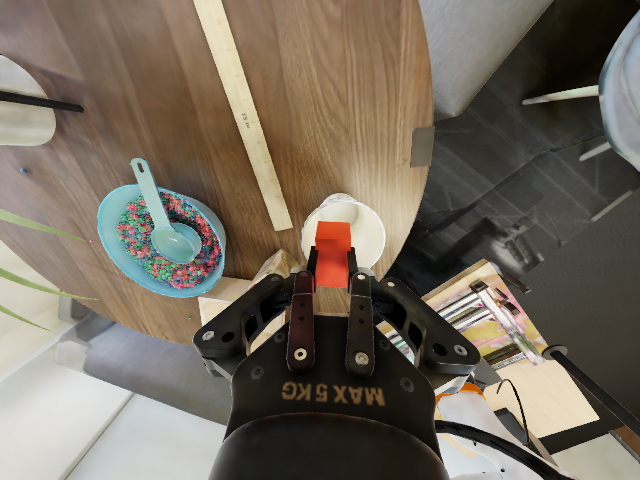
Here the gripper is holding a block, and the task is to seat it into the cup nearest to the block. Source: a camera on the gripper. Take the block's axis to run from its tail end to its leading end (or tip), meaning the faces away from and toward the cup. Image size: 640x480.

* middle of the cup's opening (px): (342, 241)
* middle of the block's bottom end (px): (333, 246)
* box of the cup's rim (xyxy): [303, 202, 383, 275]
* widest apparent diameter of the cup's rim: 80 px
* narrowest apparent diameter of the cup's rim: 73 px
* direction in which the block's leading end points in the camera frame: [0.07, -0.57, 0.82]
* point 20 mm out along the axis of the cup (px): (343, 250)
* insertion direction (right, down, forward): [0.06, -0.40, 0.91]
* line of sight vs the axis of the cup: 24.5°
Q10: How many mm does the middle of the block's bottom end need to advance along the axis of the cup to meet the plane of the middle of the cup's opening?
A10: Hard to tell from this far: roughly 3 to 25 mm. A closer look would help.
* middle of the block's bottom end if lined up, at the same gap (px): (342, 245)
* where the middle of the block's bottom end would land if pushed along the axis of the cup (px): (333, 242)
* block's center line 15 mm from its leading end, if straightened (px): (333, 252)
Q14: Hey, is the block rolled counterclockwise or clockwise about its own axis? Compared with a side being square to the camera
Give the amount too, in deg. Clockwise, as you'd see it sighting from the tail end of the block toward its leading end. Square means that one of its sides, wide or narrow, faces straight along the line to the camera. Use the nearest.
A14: 0.6° counterclockwise
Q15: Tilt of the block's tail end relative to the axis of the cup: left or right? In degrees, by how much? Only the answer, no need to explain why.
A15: 1.9° left
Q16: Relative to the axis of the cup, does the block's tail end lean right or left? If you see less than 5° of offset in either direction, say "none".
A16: none
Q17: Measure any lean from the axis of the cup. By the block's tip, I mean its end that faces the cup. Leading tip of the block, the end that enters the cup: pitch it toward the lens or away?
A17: Away
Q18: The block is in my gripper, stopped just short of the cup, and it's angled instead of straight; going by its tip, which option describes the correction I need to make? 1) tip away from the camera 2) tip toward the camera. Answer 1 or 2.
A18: 1
